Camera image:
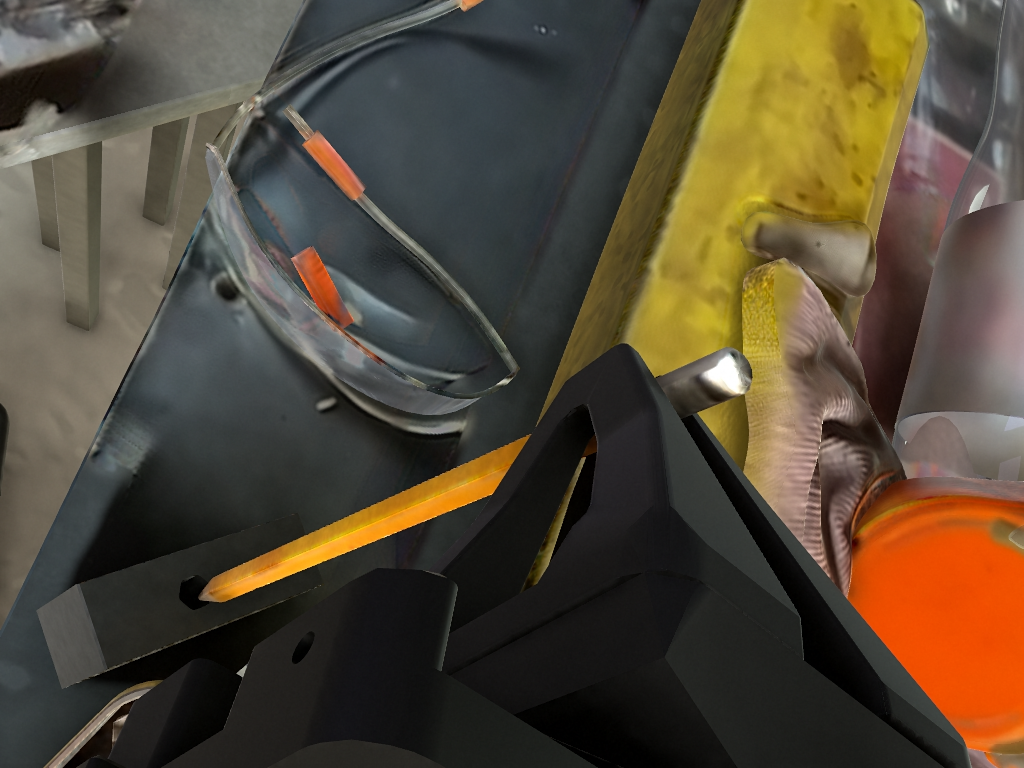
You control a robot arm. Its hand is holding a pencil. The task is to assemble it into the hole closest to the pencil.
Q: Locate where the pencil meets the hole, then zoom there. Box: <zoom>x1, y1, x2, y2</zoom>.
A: <zoom>150, 550, 250, 650</zoom>
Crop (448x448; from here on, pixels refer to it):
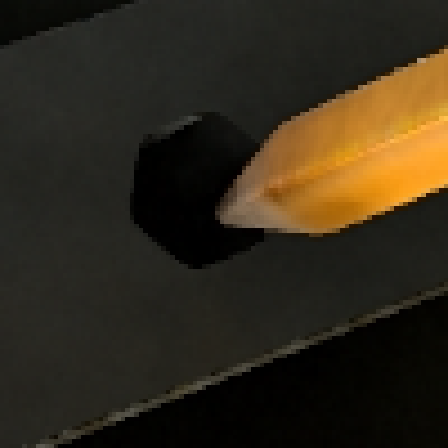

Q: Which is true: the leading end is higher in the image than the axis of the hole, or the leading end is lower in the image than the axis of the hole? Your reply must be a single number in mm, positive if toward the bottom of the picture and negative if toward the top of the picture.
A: 2

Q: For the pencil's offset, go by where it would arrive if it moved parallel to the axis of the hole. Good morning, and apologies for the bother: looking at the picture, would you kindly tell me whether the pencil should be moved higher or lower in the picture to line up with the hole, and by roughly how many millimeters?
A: Higher, by 2 mm

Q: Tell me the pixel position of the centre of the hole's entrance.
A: (203, 189)

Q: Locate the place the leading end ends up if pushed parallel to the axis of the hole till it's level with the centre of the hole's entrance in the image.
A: (208, 220)

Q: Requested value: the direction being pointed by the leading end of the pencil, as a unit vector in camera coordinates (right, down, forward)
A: [-0.62, 0.32, 0.71]

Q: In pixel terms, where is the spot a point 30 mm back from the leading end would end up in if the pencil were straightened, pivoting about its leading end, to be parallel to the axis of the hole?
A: (420, 116)

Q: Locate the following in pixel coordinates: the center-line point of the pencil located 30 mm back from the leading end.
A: (420, 130)

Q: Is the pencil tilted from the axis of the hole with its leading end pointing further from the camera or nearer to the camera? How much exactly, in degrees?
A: Further, 1°
